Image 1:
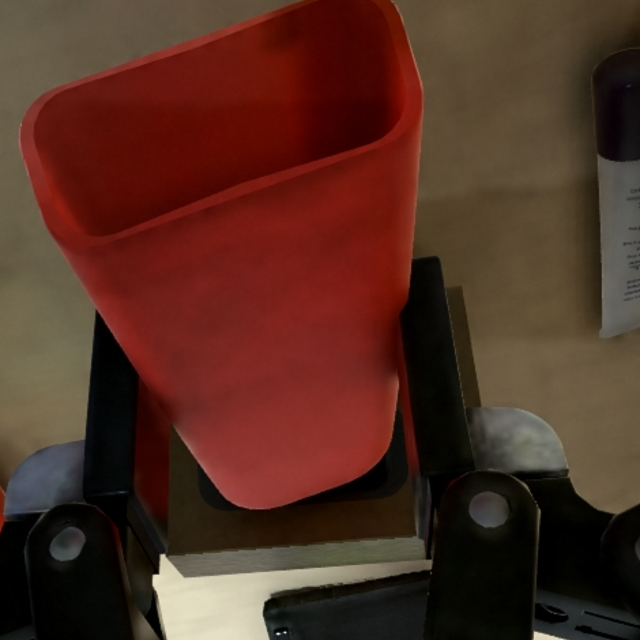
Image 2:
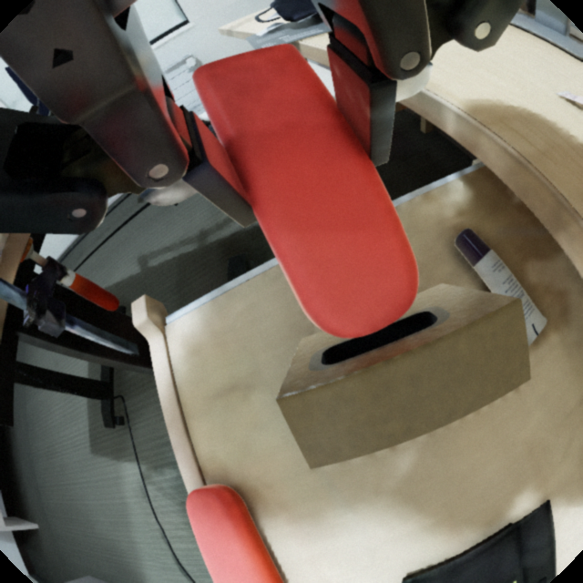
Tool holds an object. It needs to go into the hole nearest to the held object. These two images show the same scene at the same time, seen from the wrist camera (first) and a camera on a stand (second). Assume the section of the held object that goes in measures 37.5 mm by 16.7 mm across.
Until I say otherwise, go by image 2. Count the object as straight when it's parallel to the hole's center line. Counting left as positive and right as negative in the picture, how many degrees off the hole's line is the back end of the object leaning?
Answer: 3°
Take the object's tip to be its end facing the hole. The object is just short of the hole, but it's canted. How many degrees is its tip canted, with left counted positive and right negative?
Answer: -3°
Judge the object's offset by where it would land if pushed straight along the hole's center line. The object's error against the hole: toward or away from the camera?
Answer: Toward
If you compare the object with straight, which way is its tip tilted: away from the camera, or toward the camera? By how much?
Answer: Toward the camera, 3 degrees
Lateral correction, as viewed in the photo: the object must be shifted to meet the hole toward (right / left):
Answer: Left
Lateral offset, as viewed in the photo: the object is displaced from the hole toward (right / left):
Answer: Right
